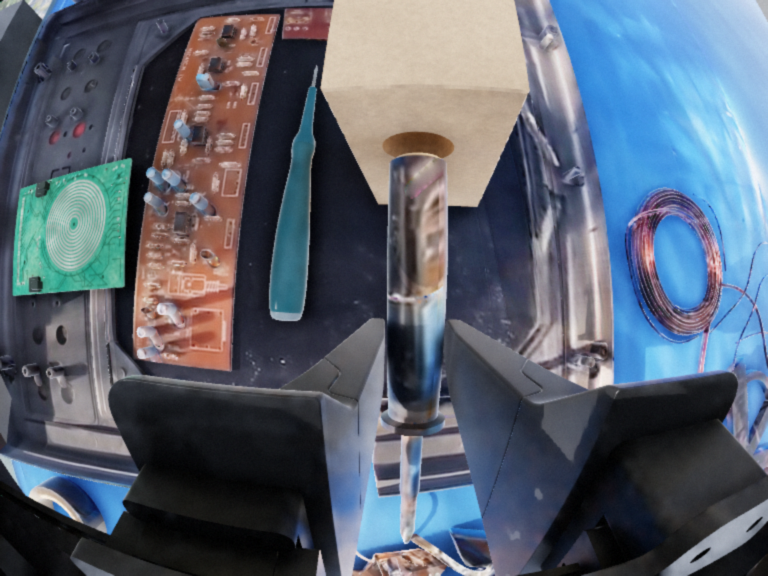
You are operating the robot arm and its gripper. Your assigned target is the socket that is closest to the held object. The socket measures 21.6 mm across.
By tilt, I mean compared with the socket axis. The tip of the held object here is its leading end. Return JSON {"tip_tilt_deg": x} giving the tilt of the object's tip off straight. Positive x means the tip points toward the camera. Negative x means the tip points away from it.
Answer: {"tip_tilt_deg": 6}
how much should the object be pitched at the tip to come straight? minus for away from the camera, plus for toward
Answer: -6°
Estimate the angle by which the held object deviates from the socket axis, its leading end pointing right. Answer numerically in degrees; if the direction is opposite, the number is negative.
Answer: -1
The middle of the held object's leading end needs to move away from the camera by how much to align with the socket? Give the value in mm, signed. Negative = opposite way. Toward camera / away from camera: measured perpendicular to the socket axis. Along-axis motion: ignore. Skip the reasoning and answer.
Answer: -0.6
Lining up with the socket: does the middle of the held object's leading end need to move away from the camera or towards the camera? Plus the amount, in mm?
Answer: Towards, 0.6 mm
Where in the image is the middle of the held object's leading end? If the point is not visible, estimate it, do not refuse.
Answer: (418, 159)
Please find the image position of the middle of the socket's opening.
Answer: (418, 147)
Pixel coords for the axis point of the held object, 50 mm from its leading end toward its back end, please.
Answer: (415, 327)
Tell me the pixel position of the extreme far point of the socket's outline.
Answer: (418, 161)
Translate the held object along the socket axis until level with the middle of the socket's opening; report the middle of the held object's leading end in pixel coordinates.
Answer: (418, 148)
